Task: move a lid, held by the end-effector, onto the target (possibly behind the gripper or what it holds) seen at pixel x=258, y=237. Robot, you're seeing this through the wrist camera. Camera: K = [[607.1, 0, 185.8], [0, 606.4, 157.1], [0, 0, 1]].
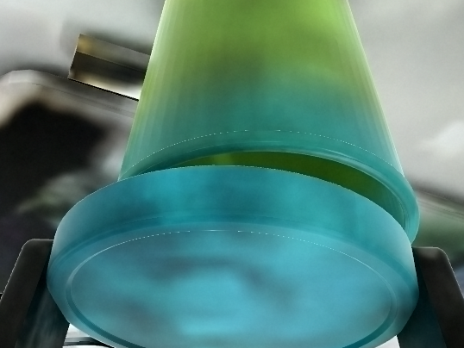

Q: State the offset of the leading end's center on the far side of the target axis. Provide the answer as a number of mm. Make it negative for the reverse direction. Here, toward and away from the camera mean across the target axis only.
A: -2
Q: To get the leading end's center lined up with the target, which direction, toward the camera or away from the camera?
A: away
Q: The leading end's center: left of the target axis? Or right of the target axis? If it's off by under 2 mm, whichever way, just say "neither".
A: left
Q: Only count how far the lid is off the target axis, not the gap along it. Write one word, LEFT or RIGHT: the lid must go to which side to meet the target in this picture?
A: RIGHT
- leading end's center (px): (228, 267)
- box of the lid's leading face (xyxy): [55, 164, 410, 332]
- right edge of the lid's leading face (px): (408, 271)
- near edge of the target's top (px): (261, 141)
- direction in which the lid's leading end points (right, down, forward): [0.07, -0.80, 0.60]
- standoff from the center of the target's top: 8 mm
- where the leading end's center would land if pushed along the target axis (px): (229, 233)
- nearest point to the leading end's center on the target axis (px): (258, 271)
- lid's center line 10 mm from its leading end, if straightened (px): (228, 312)
